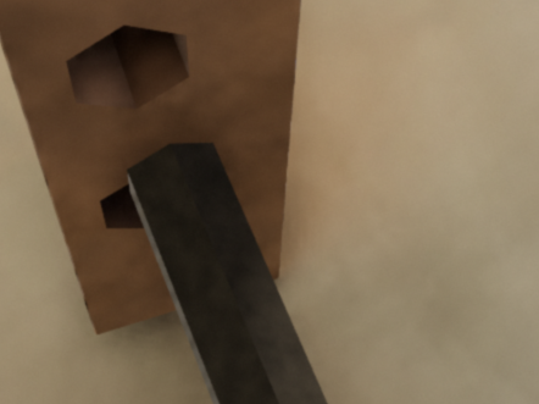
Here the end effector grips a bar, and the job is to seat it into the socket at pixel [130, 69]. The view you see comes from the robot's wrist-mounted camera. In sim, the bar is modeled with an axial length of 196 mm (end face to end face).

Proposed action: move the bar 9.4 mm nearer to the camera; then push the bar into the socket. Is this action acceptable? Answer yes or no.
No. Tilt the bar's rear end 3° to the left and 7° nearer to the camera, pivoting on its leading end. Then make that move, and push it straight in.
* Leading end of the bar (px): [171, 167]
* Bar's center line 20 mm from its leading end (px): [245, 345]
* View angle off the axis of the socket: 51°
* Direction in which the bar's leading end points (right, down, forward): [-0.43, -0.84, 0.34]

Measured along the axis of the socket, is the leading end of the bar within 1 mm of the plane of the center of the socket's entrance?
No
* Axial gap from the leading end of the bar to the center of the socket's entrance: 5.9 mm
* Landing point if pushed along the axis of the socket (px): [155, 122]
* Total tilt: 7°
